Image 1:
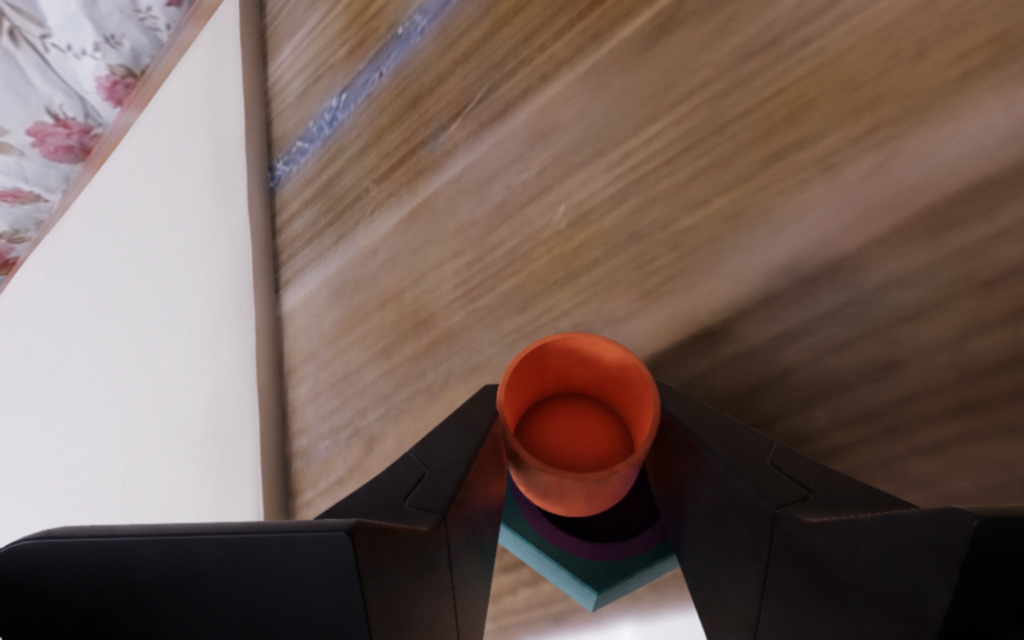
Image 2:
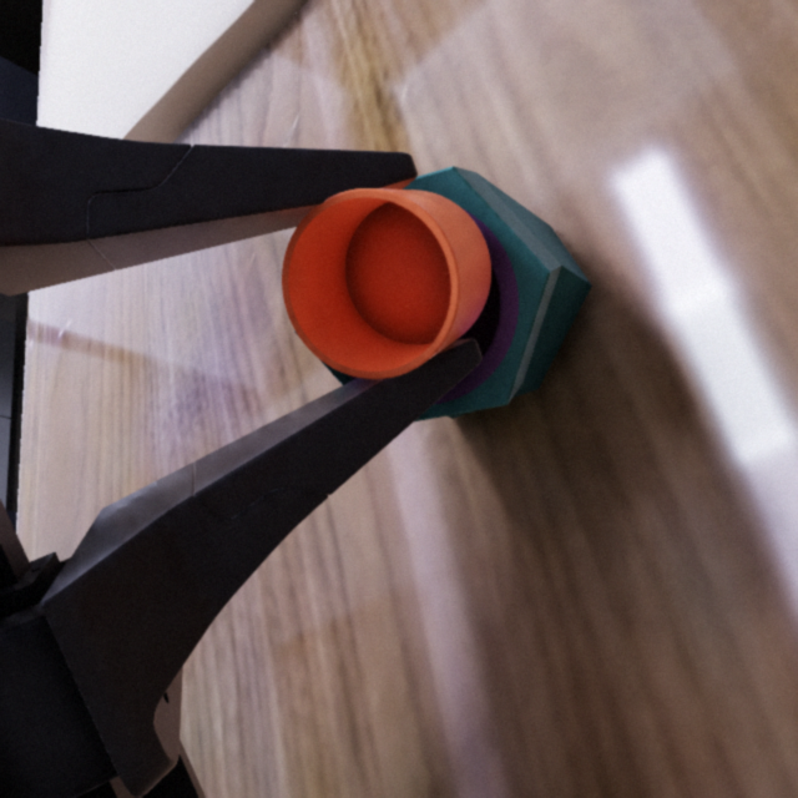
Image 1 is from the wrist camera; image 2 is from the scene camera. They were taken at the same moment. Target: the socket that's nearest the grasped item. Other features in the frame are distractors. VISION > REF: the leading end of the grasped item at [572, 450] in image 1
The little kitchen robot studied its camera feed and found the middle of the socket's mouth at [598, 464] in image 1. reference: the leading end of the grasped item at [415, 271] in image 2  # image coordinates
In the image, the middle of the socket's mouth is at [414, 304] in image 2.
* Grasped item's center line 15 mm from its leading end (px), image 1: [575, 422]
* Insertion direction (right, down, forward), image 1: [0.07, 0.59, 0.80]
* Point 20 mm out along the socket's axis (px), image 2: [380, 317]
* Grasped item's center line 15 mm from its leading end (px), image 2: [388, 280]
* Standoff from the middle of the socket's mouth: 2 mm
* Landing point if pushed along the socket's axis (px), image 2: [417, 271]
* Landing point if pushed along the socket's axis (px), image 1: [571, 453]
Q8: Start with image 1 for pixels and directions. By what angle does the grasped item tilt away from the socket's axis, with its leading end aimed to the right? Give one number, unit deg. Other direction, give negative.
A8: -1
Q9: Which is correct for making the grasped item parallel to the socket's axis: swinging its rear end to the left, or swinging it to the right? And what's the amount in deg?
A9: Left, 1 degree
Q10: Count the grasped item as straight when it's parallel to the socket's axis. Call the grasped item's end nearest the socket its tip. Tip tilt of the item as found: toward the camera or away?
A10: As found, the tip is tilted 2° away from the camera.
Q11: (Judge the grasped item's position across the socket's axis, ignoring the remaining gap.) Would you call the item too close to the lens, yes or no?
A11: No
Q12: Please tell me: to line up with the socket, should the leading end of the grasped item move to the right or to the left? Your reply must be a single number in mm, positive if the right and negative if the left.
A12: 6
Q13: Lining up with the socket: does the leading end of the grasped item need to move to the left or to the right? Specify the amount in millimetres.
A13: Right, 6 mm
